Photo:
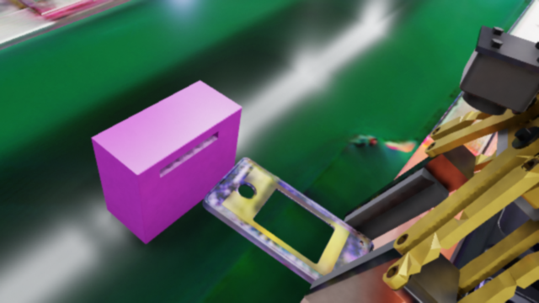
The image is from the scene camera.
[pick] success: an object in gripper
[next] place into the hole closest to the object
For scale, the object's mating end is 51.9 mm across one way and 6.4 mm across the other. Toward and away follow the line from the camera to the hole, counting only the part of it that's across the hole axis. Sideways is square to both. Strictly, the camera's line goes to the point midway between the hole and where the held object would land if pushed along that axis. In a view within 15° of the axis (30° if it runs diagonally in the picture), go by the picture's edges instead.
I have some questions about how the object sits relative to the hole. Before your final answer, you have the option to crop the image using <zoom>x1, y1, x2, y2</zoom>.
<zoom>90, 3, 390, 303</zoom>
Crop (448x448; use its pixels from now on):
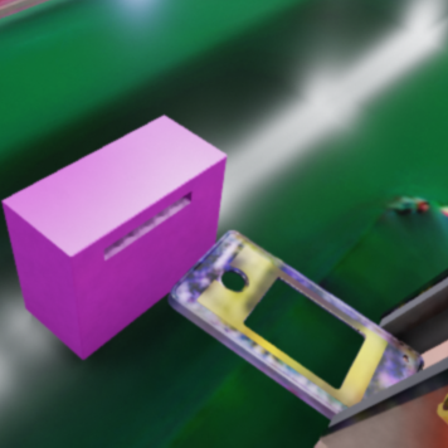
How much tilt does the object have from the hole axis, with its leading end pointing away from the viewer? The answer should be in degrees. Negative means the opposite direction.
-12
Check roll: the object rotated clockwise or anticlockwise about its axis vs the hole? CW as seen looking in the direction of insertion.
Clockwise
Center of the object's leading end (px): [199, 261]
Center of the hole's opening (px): [150, 224]
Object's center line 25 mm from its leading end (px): [247, 294]
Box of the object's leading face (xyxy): [164, 227, 230, 299]
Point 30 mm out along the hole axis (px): [200, 260]
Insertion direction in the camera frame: [-0.78, -0.52, 0.35]
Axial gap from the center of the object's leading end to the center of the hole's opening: 30.1 mm
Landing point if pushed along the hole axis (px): [149, 225]
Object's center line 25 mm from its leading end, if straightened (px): [244, 294]
